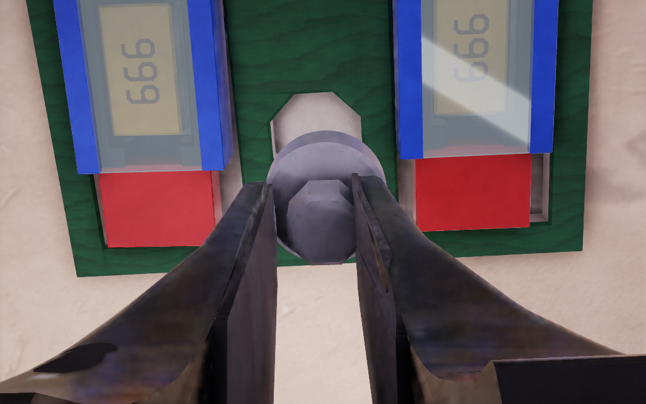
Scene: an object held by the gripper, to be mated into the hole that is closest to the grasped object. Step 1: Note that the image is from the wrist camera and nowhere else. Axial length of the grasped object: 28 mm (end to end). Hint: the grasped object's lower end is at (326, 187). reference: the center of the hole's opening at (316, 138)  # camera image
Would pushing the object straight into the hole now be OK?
No. Move the object 5.1 mm left and 8.1 mm down in the image. Then push it straight in.
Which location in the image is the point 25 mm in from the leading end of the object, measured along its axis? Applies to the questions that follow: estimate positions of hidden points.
(325, 226)
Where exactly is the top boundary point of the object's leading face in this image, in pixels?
(326, 129)
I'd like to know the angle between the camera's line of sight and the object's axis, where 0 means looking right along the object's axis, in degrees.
17°
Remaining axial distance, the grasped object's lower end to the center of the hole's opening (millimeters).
Can't tell exactly when looking along the axis: roughly 66 to 91 mm. A look from the side would settle it.
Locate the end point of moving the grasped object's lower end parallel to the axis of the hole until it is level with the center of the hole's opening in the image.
(332, 113)
